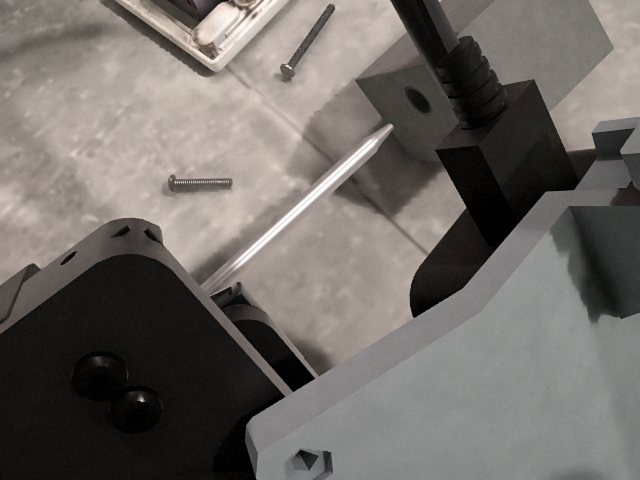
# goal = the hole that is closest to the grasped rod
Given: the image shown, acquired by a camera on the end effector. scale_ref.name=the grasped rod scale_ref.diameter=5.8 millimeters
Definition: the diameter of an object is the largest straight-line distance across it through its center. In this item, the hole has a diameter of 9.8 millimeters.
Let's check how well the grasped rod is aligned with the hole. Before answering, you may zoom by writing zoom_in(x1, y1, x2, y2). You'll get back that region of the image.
zoom_in(310, 70, 440, 200)
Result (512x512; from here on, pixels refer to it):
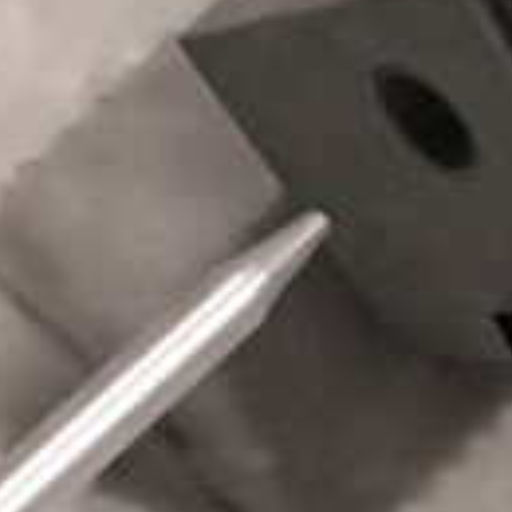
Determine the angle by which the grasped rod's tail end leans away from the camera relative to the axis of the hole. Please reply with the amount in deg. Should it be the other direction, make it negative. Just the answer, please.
-7
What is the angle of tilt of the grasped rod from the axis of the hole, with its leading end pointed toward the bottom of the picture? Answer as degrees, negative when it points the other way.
1
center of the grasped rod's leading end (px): (318, 221)
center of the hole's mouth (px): (427, 122)
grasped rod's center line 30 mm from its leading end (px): (56, 460)
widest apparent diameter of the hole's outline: 122 px
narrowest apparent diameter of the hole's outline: 51 px
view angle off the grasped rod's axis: 62 deg
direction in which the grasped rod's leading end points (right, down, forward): [0.70, -0.66, 0.27]
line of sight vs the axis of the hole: 66 deg
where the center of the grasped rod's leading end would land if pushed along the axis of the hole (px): (426, 120)
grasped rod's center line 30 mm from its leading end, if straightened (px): (50, 474)
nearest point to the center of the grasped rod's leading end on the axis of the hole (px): (319, 223)
